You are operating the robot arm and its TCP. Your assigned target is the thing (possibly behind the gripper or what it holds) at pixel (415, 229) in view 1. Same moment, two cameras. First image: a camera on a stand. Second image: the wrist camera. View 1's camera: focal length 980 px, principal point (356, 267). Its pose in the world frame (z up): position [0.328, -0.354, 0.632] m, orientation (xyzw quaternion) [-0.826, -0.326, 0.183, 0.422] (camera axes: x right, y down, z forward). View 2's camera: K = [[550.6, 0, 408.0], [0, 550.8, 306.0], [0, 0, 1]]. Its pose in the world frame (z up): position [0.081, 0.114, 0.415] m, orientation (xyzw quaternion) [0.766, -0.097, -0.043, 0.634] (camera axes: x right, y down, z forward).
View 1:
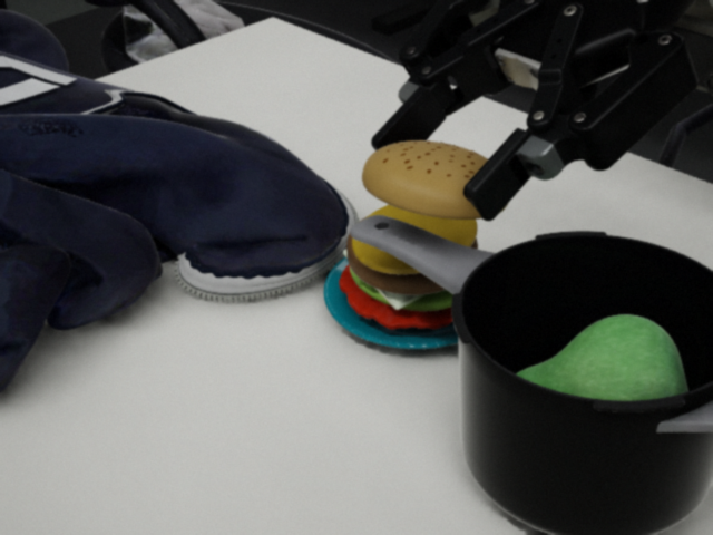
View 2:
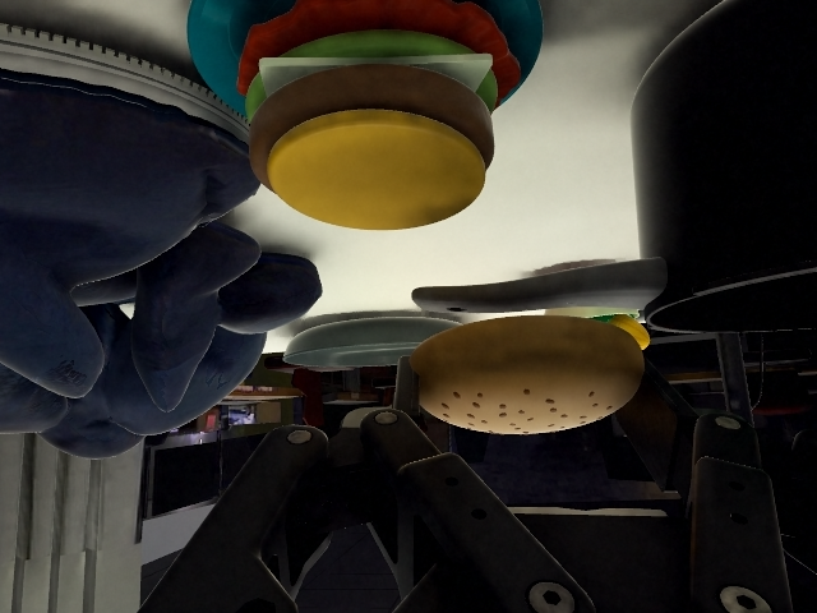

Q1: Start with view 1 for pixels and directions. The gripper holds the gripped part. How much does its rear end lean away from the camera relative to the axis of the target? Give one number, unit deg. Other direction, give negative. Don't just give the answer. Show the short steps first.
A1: Leading end at (434, 193)
20 mm back along its center line: (441, 151)
If it were straight, that would be at (434, 154)
The difference has a component of 4.3 px further from the camera
At about 1.08 px/mm, that's 4.3 / 1.08 = 4.0 mm
Its rear end leans asin(4.0 / 20) = 12° that way, so its leading end points nearer to the camera
Final answer: 12
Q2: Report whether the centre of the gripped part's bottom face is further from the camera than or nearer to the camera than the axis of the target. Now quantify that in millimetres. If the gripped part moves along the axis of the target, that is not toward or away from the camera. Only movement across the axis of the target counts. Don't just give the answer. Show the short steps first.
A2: View 1: leading end at (434, 193), target at (415, 229)
View 2: leading end at (520, 358), target at (379, 190)
Let g be the gap along the axis, d the offset away from view 1's camera, and s the offset to the right in view 1
s ≈ 9.0 mm
In view 1 it looks 16.8 mm out along the axis: 0.84 g + 0.55 d - 0.01 s = 16.8
In view 2 it looks 50.9 mm out along the axis: 0.92 g - 0.23 d - 0.32 s = 50.9
Solving: g = 47.9 mm, d = -42.4 mm
Final answer: Nearer, 42.4 mm
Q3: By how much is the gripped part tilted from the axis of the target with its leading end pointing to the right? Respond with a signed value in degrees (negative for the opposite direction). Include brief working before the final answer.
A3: Leading end at (434, 193)
20 mm back along its center line: (441, 151)
If it were straight, that would be at (434, 154)
The difference has a component of 6.9 px to the right
At about 2.24 px/mm, that's 6.9 / 2.24 = 3.1 mm
Its rear end leans asin(3.1 / 20) = 9° that way, so its leading end points to the left
Final answer: -9
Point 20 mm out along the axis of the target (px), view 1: (415, 196)
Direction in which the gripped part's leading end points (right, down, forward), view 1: [-0.14, 0.90, 0.41]
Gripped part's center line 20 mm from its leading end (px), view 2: (525, 424)
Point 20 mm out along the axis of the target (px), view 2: (383, 258)
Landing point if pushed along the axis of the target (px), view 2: (505, 208)
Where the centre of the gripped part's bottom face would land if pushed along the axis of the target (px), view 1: (432, 277)
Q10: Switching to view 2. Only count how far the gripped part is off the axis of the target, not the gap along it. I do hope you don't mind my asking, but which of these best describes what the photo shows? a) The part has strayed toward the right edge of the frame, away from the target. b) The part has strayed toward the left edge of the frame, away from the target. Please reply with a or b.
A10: a
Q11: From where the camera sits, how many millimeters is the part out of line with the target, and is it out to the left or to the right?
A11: 37.0 mm, to the right
